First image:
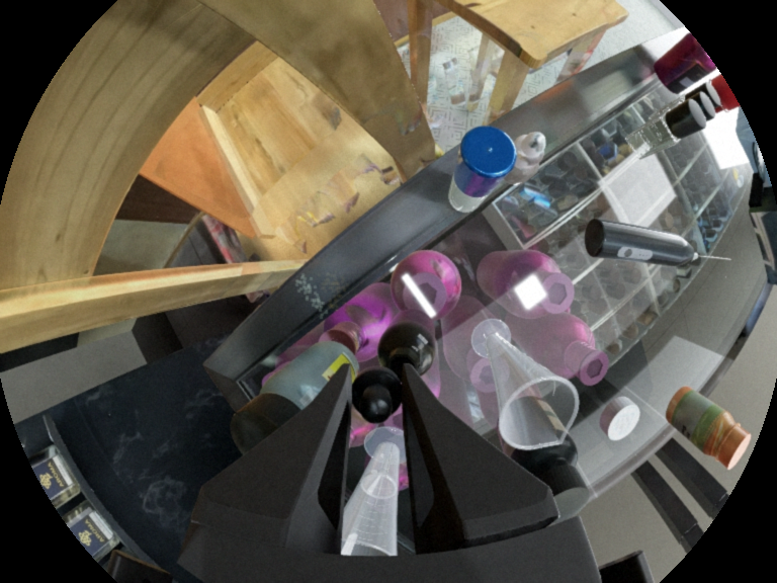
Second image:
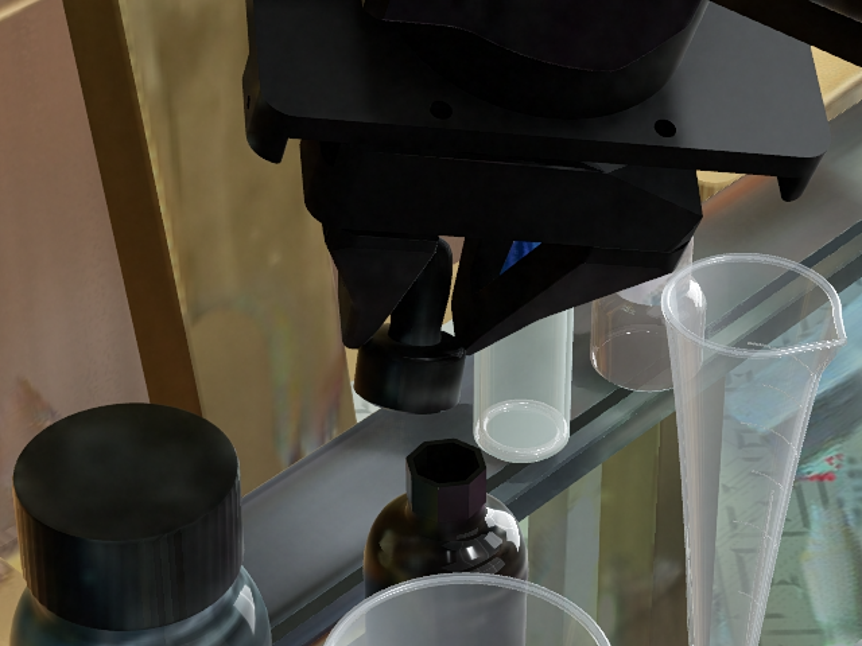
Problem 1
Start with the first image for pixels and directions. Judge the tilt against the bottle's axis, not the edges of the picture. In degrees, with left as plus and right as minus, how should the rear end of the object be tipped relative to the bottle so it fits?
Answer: +5°

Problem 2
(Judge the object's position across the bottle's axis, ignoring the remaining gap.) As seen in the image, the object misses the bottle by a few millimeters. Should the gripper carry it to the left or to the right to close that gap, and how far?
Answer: To the right, 7.7 mm

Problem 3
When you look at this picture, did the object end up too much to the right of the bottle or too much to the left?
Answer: left

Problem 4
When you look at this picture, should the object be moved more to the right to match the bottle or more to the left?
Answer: right

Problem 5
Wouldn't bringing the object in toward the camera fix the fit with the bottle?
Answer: Yes

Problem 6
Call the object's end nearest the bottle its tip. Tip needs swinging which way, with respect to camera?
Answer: Toward the camera.

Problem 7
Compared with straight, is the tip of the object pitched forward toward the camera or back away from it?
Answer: The tip is pitched back away from the camera.
